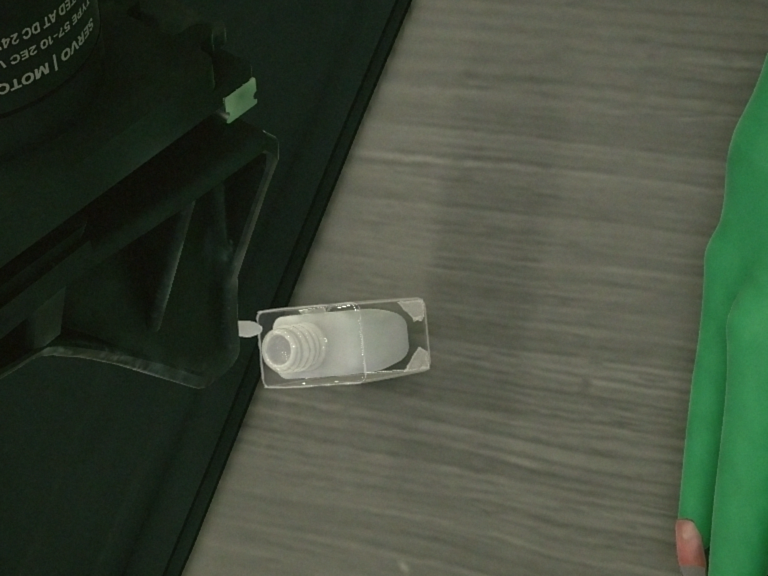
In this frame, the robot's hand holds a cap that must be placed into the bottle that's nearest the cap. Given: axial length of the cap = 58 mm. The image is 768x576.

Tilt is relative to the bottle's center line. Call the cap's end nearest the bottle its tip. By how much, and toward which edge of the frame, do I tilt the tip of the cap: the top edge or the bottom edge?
6° toward the top edge
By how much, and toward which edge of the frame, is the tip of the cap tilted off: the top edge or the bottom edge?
6° toward the bottom edge
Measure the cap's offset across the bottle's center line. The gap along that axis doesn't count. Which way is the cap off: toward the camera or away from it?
Away from the camera, 4.7 mm.
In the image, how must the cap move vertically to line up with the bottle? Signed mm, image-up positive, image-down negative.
-5.5 mm
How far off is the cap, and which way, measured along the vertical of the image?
5.5 mm toward the top
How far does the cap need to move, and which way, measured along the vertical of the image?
5.5 mm toward the bottom
